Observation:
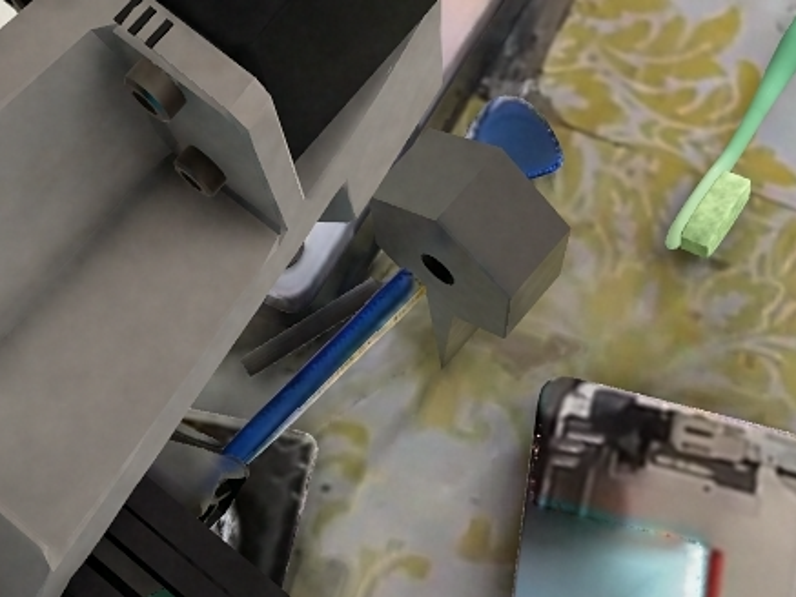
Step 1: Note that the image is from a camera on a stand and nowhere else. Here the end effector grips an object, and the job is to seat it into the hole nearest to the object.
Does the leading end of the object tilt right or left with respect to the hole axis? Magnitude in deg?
3° right
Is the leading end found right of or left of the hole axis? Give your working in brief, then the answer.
Leading end at (413, 280), hole at (437, 269)
Gap along the axis ≈ 5.2 mm
Pushed straight in, it lands at (428, 264)
Its miss has a component of 10.4 px left
Scale that way ≈ 4.31 px/mm
Offset = 10.4 / 4.31 = 2.4 mm
Answer: left
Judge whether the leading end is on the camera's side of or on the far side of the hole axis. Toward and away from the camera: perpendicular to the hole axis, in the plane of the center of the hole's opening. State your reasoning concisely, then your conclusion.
Leading end at (413, 280), hole at (437, 269)
Gap along the axis ≈ 5.2 mm
Pushed straight in, it lands at (428, 264)
Its miss has a component of 3.0 px away from the camera
Scale that way ≈ 1.4 px/mm
Offset = 3.0 / 1.4 = 2.1 mm
Answer: far side
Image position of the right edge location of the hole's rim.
(453, 284)
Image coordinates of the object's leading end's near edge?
(417, 276)
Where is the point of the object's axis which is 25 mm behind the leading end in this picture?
(339, 354)
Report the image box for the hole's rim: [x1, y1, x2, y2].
[421, 253, 454, 284]
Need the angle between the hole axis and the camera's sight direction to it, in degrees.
71
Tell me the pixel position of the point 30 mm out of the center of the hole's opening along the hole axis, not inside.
(353, 363)
